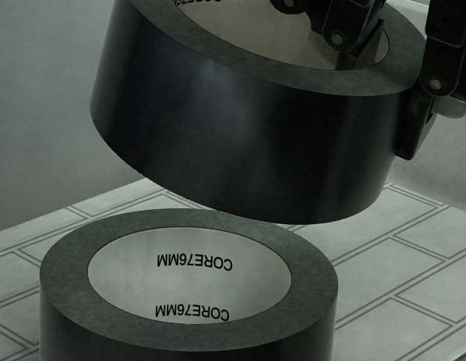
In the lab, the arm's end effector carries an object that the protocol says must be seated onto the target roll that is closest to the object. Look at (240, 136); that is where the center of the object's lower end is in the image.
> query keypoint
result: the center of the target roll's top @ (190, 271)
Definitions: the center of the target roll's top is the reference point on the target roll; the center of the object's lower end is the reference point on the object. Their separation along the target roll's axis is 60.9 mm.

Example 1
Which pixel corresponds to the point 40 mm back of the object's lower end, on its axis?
(271, 36)

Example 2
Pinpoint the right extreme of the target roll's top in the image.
(338, 279)

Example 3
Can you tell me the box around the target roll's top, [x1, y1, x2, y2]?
[40, 208, 338, 351]

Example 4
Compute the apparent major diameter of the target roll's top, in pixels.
298 px

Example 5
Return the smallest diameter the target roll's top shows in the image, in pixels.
143 px

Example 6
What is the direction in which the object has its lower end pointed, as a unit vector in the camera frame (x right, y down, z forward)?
[-0.28, 0.83, 0.49]

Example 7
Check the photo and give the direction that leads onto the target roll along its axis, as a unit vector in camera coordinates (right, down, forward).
[-0.07, 0.91, 0.41]

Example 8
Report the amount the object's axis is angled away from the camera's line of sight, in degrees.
62°

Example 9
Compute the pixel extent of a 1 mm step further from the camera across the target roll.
1.2

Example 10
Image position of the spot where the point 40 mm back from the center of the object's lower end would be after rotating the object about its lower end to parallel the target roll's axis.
(247, 28)

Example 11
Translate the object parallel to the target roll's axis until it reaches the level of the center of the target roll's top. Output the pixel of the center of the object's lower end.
(230, 286)

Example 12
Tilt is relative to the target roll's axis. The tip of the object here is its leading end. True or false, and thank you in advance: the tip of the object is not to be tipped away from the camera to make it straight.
True

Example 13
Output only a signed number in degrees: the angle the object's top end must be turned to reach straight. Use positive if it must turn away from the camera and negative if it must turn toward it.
7

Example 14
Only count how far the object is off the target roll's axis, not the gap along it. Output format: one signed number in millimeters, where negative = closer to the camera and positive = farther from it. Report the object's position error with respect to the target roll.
-10

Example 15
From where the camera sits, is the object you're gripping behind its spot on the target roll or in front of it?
In front

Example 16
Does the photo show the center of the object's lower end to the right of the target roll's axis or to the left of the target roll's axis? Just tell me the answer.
Right

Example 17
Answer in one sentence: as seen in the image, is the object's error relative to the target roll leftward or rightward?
Its error is rightward.

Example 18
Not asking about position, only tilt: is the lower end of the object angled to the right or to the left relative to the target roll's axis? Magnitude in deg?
Left, 12°

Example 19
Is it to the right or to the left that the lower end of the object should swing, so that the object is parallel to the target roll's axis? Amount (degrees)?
Right, 12°
